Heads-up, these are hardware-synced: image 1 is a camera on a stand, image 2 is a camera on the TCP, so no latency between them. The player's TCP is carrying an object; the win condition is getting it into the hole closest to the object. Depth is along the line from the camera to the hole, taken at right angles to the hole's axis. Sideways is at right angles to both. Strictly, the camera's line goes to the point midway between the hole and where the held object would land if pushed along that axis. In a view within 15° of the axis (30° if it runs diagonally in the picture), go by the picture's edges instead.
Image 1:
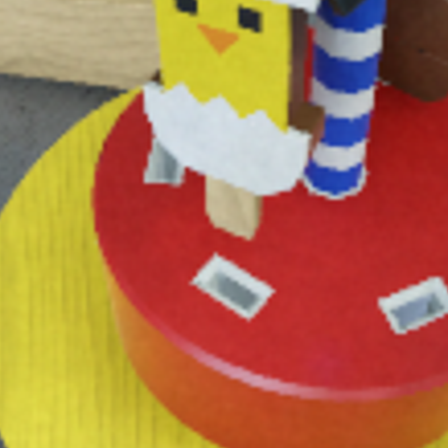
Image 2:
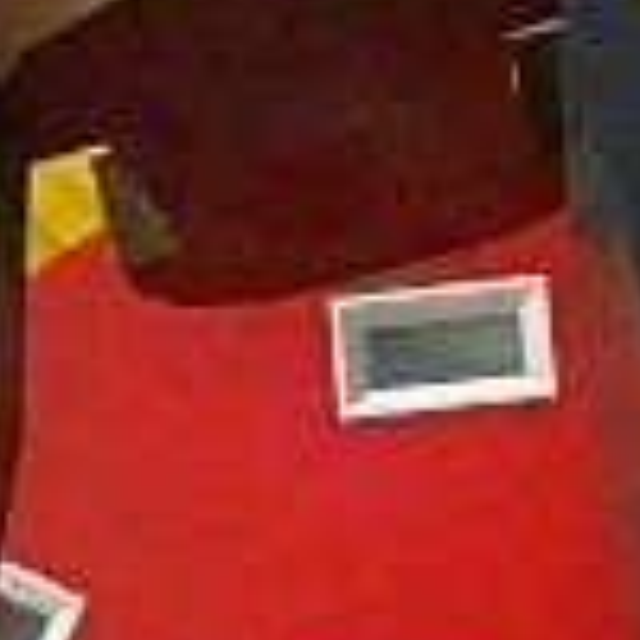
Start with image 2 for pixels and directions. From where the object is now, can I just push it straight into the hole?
Not yet. Roll the object 9 deg clockwise, as seen from its upper end. Then guide it straight in.

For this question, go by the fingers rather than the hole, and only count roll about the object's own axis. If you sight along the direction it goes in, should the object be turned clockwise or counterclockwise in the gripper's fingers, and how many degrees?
Clockwise, 11 degrees

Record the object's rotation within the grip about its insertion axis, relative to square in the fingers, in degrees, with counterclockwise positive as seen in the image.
+11°

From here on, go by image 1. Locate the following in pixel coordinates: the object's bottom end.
(233, 230)

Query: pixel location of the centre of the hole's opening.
(232, 286)

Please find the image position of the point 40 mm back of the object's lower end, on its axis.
(231, 40)

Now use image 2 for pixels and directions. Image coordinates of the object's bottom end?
(405, 271)

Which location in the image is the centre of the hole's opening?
(442, 346)

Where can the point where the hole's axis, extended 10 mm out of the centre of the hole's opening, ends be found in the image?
(423, 307)

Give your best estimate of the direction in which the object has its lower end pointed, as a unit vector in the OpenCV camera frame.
[0.11, 0.22, 0.97]

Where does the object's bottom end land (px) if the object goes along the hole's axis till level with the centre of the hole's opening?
(439, 342)

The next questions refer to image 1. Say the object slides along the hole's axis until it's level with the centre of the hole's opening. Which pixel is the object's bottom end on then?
(232, 287)
